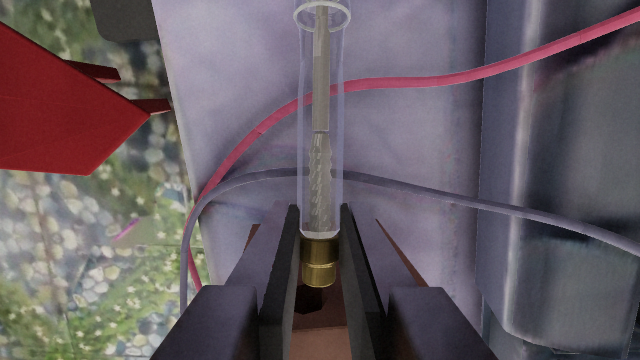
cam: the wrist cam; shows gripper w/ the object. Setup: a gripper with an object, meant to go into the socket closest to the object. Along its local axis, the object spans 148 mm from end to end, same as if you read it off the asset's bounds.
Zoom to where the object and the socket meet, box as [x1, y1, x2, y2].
[190, 110, 430, 350]
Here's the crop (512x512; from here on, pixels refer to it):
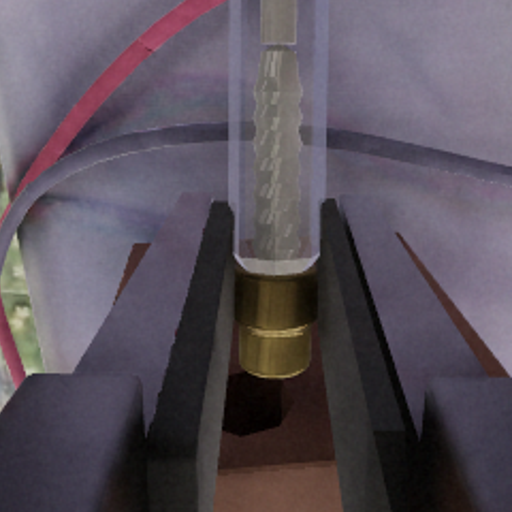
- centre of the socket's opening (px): (245, 400)
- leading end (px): (274, 367)
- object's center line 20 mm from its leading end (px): (276, 213)
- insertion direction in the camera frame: [0.00, 0.97, 0.25]
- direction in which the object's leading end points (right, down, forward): [-0.01, 1.00, 0.07]
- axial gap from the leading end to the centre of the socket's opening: 0.9 cm
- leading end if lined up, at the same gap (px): (244, 346)
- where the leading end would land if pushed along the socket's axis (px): (274, 424)
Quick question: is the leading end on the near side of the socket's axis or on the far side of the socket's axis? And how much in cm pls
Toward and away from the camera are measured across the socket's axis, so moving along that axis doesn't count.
0.5 cm to the near side
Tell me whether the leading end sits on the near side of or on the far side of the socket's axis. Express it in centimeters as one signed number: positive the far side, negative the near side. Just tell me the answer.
-0.5
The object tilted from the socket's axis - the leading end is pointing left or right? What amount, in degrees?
1° left
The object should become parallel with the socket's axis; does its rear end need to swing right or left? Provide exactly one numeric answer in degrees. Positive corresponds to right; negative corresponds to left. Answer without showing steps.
-1
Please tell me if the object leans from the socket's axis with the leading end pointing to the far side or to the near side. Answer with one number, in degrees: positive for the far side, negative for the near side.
-10
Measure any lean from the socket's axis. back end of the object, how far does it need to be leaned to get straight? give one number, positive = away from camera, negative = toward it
-10°
